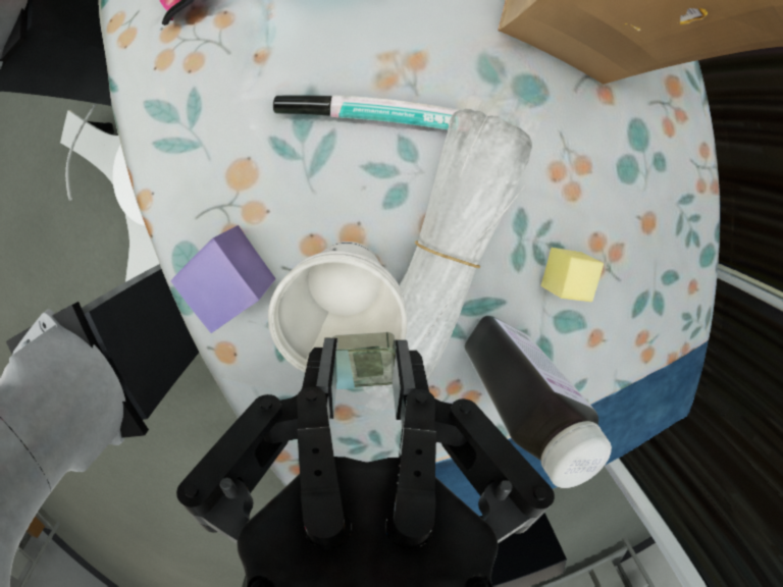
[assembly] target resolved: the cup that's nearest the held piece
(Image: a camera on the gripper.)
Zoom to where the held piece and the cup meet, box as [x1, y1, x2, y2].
[240, 210, 540, 510]
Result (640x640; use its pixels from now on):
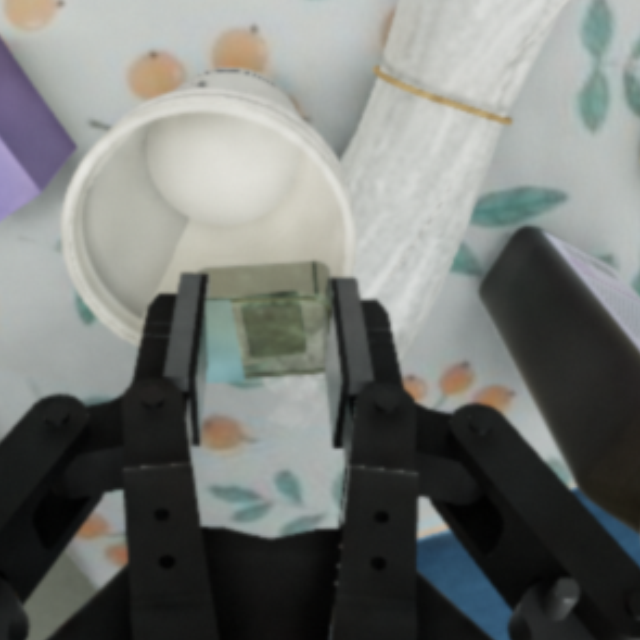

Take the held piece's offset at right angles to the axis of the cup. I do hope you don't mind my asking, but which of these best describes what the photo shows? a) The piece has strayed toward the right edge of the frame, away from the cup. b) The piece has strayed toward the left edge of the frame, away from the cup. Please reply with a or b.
a

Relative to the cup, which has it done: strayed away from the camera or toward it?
away

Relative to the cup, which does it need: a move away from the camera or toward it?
toward

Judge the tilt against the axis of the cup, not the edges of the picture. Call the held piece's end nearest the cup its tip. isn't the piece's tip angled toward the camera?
yes
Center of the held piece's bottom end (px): (266, 303)
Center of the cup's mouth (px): (207, 248)
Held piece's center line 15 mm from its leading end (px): (265, 342)
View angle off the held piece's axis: 39°
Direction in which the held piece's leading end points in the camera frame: [-0.05, -0.49, 0.87]
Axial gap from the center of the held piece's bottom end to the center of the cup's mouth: 4 mm
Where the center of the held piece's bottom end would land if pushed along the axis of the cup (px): (266, 294)
